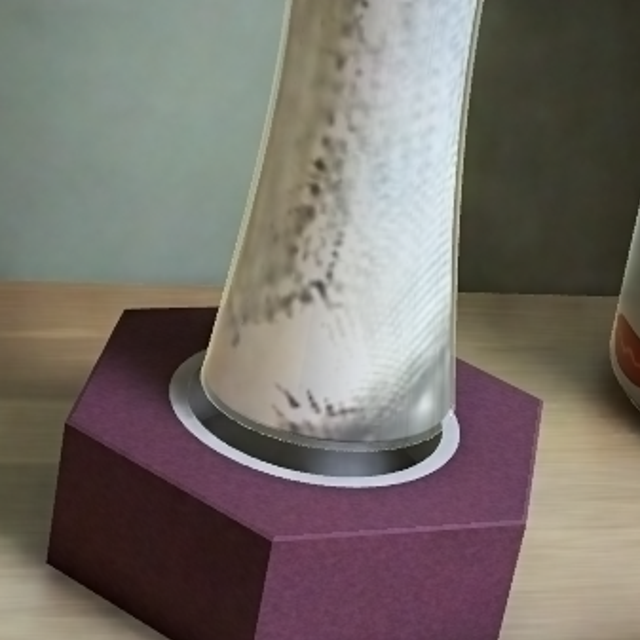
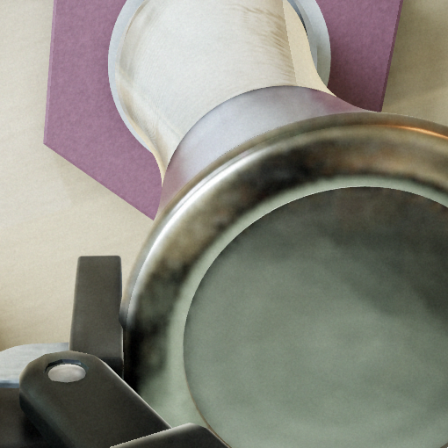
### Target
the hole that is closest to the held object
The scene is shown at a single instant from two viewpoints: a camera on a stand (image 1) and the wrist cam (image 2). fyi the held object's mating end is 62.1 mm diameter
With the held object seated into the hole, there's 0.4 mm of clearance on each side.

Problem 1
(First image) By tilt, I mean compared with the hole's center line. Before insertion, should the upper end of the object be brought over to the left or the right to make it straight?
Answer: right

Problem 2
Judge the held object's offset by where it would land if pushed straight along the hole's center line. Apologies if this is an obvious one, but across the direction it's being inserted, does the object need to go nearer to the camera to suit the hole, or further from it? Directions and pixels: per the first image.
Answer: nearer

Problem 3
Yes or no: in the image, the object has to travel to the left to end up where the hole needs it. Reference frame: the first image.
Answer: Yes

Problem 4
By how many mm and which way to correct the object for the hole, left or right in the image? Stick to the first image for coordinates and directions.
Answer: 2.2 mm left

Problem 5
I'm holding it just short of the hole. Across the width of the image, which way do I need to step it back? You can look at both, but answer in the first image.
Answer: To the left.

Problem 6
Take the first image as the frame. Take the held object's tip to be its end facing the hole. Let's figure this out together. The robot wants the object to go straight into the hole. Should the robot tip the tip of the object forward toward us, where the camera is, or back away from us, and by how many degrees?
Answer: Back away from us, 3 degrees.

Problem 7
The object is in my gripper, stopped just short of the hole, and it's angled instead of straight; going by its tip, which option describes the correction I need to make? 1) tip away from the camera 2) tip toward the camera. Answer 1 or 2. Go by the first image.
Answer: 1

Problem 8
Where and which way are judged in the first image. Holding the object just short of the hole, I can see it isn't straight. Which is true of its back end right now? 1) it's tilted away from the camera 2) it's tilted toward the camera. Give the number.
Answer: 1
